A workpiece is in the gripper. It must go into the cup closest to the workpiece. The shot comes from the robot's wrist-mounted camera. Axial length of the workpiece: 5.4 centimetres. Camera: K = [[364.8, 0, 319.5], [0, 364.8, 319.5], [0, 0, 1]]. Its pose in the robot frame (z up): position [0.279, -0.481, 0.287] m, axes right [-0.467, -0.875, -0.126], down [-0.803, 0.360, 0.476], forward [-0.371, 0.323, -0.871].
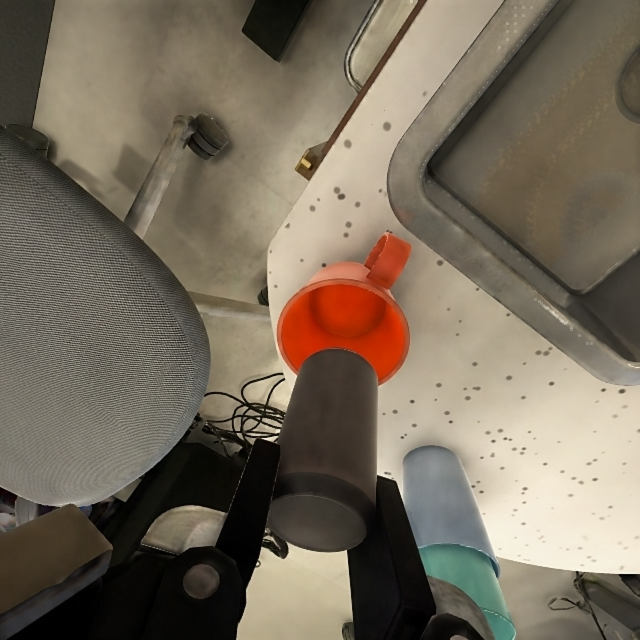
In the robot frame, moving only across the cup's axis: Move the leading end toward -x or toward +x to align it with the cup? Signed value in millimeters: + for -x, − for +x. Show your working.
Move to the right ≈ -0.6 mm, along [-0.55, -0.84, 0.00]
Move away from the viewer ≈ 5.6 mm, along [-0.84, 0.55, 0.00]
x: -0.6 × -0.55 + 5.6 × -0.84 = -4.4 mm
Answer: 4.4
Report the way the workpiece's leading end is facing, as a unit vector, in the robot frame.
[0.03, -0.04, -1.00]
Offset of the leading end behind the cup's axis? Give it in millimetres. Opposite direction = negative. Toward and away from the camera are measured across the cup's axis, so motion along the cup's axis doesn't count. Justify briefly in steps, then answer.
Leading end at [338, 374], cup at [341, 341]
Gap along the axis ≈ 31.0 mm
Pushed straight in, it lands at [344, 330]
Its miss has a component of 11.2 px toward the viewer
Scale that way ≈ 1.98 px/mm
Offset = 11.2 / 1.98 = 5.7 mm
Answer: -5.7
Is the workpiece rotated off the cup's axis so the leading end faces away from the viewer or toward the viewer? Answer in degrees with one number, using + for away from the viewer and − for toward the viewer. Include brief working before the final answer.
Leading end at [338, 374]
50 mm back along its center line: [317, 508]
If it were straight, that would be at [321, 503]
The difference has a component of 5.8 px away from the viewer
At about 2.65 px/mm, that's 5.8 / 2.65 = 2.2 mm
Its back end leans asin(2.2 / 50) = 3° that way, so its leading end points toward the viewer
Answer: -3
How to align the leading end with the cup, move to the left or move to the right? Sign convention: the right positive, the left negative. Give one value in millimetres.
-0.6
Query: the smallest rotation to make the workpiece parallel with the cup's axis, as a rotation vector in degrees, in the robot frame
[2, 2, 0]
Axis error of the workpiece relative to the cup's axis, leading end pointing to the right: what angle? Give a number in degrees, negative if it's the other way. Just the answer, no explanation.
1
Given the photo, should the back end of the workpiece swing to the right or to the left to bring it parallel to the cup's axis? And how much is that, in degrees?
1 degree right
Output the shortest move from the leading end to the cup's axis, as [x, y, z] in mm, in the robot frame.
[-4.4, 3.6, 0.0]
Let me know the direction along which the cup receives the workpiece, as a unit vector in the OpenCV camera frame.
[0.13, -0.48, 0.87]
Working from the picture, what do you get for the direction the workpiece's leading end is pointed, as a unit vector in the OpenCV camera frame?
[0.14, -0.51, 0.85]
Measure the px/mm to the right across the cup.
2.3
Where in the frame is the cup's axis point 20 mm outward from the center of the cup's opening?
[337, 368]
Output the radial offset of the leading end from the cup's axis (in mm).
5.7
